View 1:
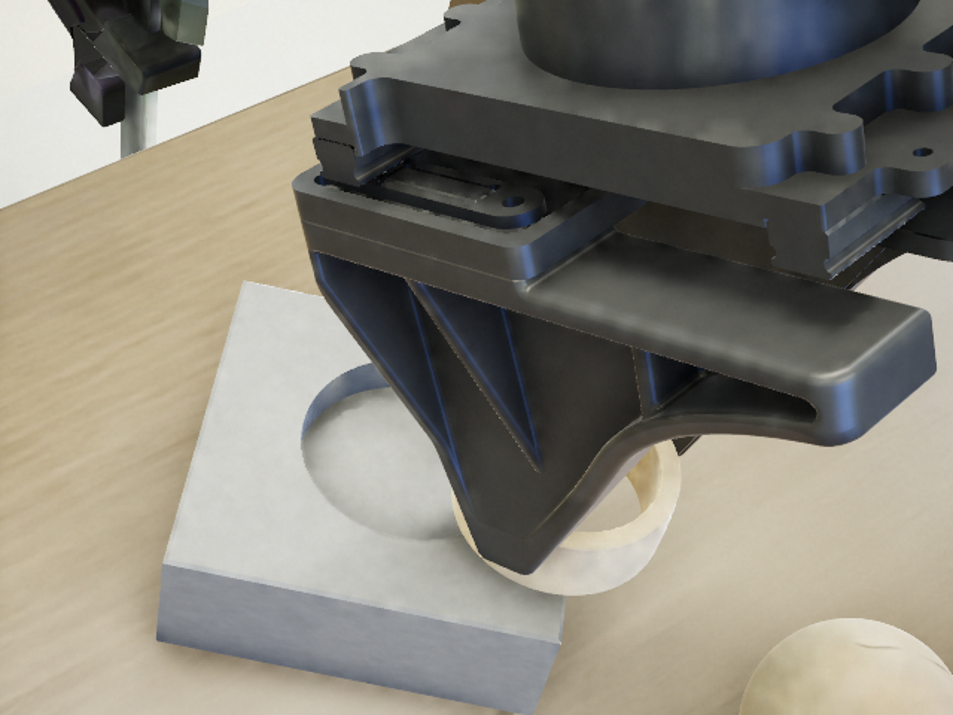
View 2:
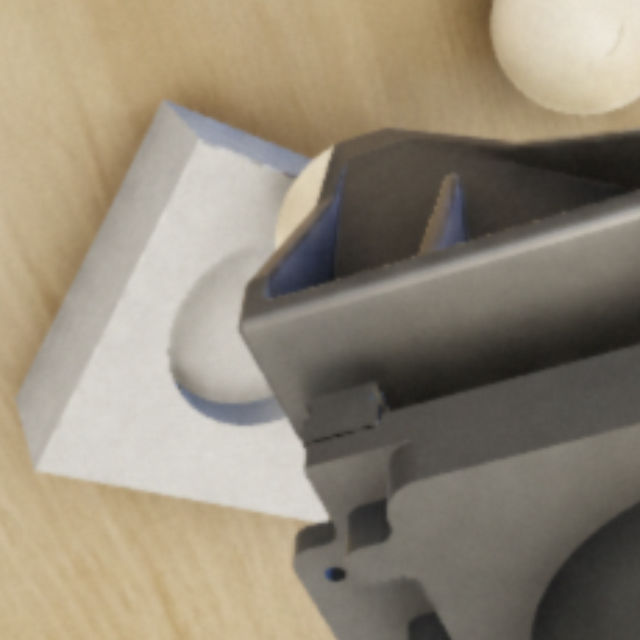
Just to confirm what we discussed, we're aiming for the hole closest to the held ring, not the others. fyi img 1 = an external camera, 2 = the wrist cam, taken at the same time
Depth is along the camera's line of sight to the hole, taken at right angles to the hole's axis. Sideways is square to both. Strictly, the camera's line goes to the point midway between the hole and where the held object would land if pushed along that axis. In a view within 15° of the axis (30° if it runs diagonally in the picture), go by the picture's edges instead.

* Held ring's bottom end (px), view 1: [556, 505]
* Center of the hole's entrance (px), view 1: [413, 446]
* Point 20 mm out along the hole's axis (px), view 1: [429, 380]
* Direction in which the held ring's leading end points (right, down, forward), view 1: [-0.18, 0.65, 0.74]
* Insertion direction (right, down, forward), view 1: [-0.17, 0.64, 0.75]
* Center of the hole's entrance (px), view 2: [270, 333]
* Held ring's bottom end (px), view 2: [366, 225]
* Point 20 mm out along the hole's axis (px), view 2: [307, 383]
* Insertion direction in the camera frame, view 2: [-0.44, -0.28, 0.85]
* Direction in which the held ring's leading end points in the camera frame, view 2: [-0.43, -0.27, 0.86]
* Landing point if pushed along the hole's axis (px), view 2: [363, 222]
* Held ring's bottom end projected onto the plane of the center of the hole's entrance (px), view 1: [555, 509]
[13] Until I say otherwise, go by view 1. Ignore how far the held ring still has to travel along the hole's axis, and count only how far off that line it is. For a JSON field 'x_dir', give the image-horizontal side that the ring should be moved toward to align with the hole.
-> left
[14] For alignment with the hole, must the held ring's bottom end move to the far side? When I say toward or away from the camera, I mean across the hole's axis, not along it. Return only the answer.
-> Yes
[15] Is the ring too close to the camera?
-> Yes.
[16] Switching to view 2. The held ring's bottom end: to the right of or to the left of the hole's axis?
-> Right
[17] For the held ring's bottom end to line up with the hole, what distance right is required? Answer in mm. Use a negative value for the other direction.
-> -29.3
